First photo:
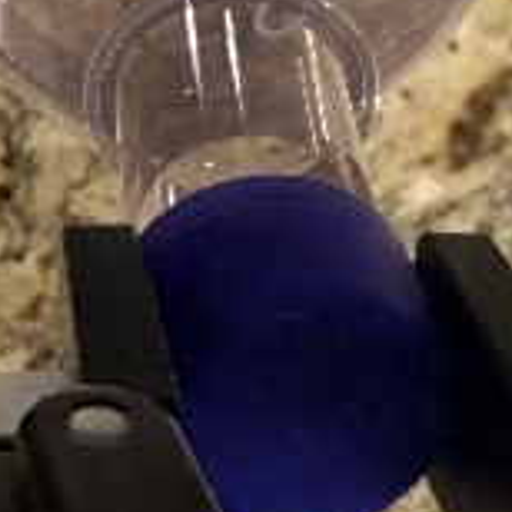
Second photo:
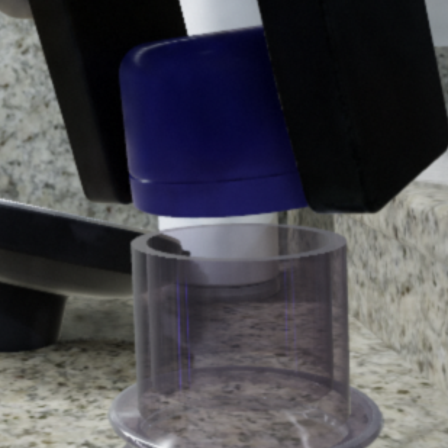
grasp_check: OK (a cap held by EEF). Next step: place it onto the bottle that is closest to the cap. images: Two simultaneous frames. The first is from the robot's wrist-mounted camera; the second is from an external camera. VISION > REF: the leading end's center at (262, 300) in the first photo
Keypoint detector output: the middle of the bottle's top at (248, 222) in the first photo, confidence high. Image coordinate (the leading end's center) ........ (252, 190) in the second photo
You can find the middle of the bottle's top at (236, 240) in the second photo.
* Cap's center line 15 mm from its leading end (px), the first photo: (287, 398)
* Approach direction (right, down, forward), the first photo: [0.06, -0.53, 0.84]
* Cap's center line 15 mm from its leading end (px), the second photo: (237, 70)
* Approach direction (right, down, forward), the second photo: [0.05, 1.00, 0.08]
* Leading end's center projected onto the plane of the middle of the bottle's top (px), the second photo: (253, 232)
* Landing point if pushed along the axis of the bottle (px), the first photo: (256, 265)

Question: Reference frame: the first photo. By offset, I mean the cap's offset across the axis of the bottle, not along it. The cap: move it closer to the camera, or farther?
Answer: Closer

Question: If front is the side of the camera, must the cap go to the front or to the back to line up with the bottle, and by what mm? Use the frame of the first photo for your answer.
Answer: To the front, 5.8 mm.

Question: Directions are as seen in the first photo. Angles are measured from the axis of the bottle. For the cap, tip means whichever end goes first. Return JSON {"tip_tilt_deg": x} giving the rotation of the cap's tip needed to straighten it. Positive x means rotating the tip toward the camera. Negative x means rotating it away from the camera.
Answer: {"tip_tilt_deg": 5}

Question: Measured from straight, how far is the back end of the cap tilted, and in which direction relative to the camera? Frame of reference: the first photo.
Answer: 5°, toward the camera

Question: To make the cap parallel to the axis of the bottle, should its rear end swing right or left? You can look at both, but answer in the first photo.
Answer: Left

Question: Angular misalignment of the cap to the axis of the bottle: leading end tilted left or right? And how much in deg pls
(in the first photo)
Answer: Left, 3 degrees

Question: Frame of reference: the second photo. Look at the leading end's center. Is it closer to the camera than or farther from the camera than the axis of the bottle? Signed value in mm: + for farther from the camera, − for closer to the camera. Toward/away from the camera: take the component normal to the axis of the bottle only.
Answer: +5.4
